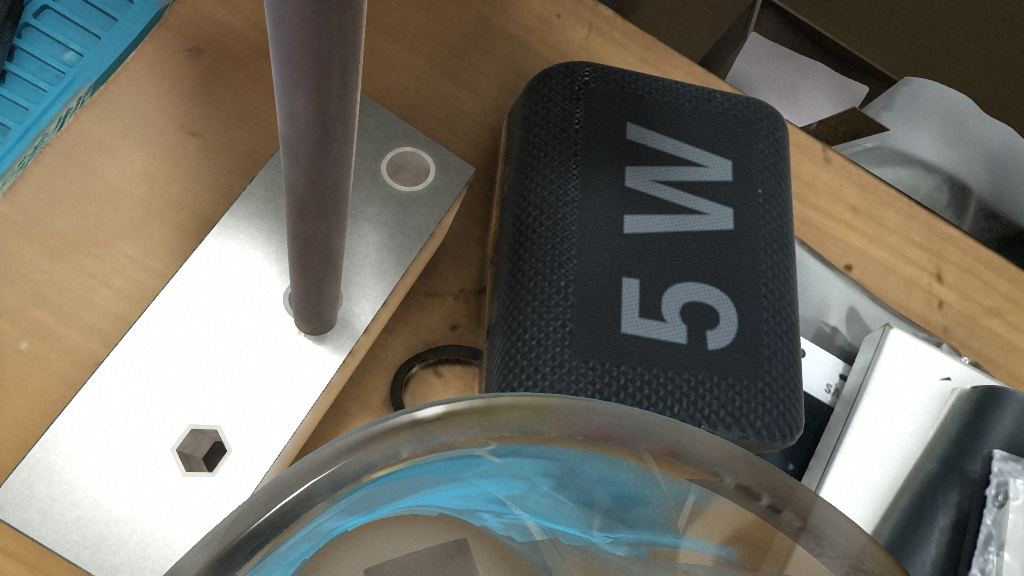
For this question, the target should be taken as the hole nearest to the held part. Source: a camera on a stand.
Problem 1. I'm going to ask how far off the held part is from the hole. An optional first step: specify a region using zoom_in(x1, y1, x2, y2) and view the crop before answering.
zoom_in(240, 260, 400, 420)
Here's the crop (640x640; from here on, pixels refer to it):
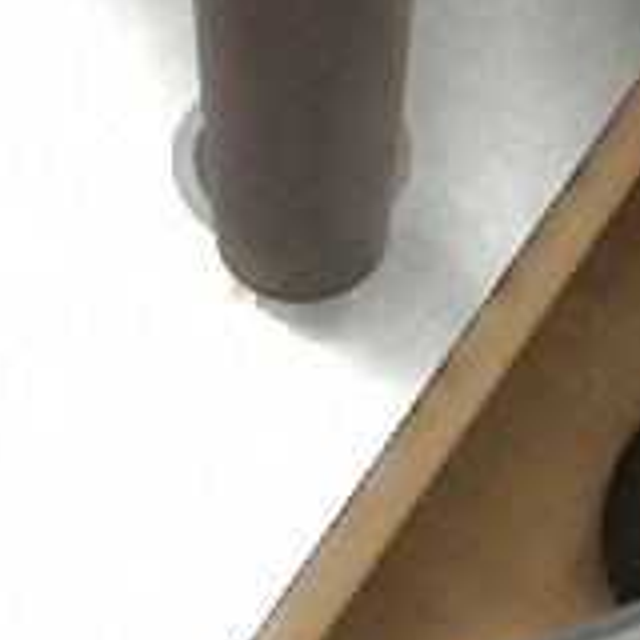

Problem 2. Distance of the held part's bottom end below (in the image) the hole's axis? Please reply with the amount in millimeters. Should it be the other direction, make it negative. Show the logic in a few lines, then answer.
Leading end at [303, 236], hole at [292, 153]
Gap along the axis ≈ 1.2 mm
Pushed straight in, it lands at [303, 241]
Its miss has a component of 87.4 px toward the bottom of the picture
Scale that way ≈ 20.67 px/mm
Offset = 87.4 / 20.67 = 4.2 mm
=> 4.2

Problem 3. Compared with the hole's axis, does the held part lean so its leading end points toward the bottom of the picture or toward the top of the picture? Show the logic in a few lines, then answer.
Leading end at [303, 236]
30 mm back along its center line: [302, 18]
If it were straight, that would be at [300, 60]
The difference has a component of 41.8 px toward the top of the picture
At about 25.64 px/mm, that's 41.8 / 25.64 = 1.6 mm
Its upper end leans asin(1.6 / 30) = 3° that way, so its leading end points toward the bottom of the picture
=> down

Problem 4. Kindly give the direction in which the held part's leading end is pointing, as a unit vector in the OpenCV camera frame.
[-0.24, 0.31, 0.92]

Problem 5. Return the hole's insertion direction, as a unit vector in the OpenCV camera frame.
[-0.24, 0.26, 0.94]

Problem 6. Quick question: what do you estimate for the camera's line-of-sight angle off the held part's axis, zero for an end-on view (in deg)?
16°
